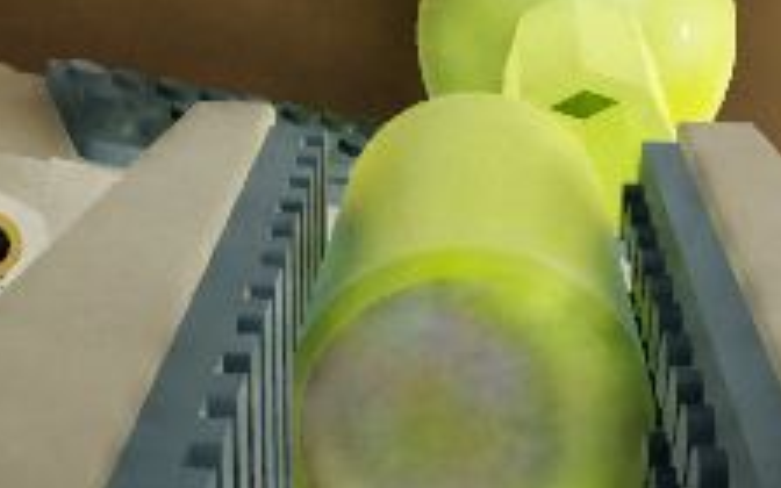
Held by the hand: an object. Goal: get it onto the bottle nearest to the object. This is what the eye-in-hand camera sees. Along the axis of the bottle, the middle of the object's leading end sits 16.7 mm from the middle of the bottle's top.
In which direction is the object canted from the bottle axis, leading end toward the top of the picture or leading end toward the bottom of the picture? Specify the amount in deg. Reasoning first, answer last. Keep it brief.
Leading end at (475, 221)
30 mm back along its center line: (469, 387)
If it were straight, that would be at (460, 395)
The difference has a component of 7.4 px toward the top of the picture
At about 19.23 px/mm, that's 7.4 / 19.23 = 0.4 mm
Its tail end leans asin(0.4 / 30) = 1° that way, so its leading end points toward the bottom of the picture
Answer: 1° down
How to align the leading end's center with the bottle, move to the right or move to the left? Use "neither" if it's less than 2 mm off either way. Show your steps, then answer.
Leading end at (475, 221), bottle at (589, 158)
Gap along the axis ≈ 16.7 mm
Pushed straight on, it lands at (480, 155)
Its miss has a component of 108.8 px to the left
Scale that way ≈ 13.96 px/mm
Offset = 108.8 / 13.96 = 7.8 mm
Answer: Right
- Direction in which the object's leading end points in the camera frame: [-0.02, -0.42, 0.91]
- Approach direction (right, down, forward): [0.00, -0.43, 0.90]
